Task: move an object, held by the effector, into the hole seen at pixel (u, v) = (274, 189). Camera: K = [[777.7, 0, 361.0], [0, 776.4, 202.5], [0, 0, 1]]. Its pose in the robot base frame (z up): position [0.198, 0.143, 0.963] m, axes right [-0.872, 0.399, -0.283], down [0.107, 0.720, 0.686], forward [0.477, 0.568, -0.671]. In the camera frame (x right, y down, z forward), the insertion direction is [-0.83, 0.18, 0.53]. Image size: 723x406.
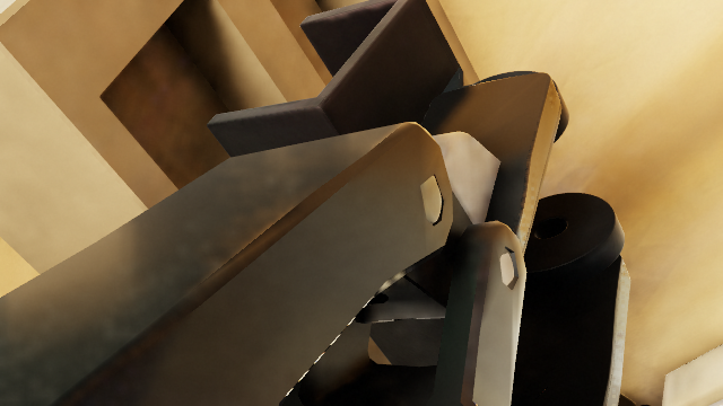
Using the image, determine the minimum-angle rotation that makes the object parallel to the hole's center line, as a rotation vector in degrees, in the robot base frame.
[1, -14, -1]
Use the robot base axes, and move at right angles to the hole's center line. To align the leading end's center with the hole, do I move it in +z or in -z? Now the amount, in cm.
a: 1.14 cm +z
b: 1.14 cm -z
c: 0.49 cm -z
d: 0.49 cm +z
a
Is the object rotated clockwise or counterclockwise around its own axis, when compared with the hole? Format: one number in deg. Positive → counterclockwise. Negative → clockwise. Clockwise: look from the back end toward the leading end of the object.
-1
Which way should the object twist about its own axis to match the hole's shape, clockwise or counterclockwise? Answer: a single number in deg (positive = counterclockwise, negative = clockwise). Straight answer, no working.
1
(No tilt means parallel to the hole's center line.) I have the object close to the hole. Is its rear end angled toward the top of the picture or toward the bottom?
Bottom
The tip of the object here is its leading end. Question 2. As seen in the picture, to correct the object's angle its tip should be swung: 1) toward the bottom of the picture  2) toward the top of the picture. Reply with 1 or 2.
1
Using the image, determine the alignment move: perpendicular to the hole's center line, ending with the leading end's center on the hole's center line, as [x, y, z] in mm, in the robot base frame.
[1.6, -16.5, 11.4]
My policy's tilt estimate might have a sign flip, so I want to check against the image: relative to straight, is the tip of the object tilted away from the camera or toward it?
The tip is tilted away from the camera.
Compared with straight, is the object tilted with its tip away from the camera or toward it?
It's tilted with its tip away from the camera.
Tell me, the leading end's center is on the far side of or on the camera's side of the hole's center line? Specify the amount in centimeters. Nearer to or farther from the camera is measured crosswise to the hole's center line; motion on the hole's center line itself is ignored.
far side, 1.90 cm
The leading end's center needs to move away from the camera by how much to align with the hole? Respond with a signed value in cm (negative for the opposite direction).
-1.90
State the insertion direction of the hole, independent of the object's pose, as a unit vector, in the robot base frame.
[1.00, 0.10, 0.00]
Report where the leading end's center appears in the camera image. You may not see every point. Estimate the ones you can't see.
(352, 203)
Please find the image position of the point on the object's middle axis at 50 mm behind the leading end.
(552, 199)
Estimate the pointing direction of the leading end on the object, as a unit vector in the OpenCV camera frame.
[-0.73, 0.02, 0.69]
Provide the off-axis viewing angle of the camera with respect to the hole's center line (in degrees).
52°
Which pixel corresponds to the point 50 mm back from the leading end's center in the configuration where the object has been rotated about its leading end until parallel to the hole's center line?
(569, 156)
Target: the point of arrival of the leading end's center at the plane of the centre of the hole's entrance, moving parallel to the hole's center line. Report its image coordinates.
(331, 207)
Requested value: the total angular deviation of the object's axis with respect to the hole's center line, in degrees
14°
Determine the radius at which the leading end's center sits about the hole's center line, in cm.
2.01 cm
